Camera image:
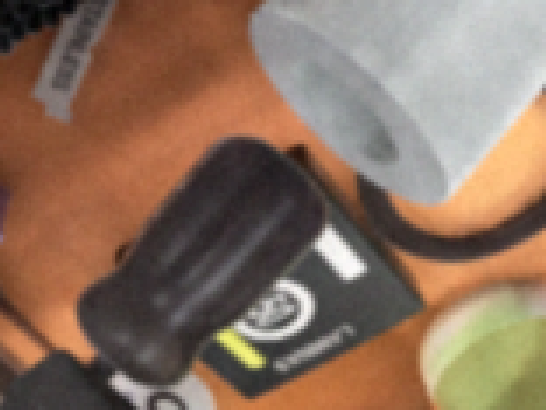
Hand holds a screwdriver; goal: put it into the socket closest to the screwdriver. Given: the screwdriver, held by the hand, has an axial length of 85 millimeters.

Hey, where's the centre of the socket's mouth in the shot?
(343, 113)
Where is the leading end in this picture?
(288, 164)
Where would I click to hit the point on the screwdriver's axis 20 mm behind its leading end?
(214, 247)
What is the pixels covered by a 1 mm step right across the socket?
5.4
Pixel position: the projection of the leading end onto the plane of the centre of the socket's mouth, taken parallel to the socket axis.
(341, 112)
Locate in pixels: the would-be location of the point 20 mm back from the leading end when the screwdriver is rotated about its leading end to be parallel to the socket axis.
(208, 241)
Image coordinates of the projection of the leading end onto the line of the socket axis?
(290, 166)
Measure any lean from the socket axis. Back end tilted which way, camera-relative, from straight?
Away from the camera.
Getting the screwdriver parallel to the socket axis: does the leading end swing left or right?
right
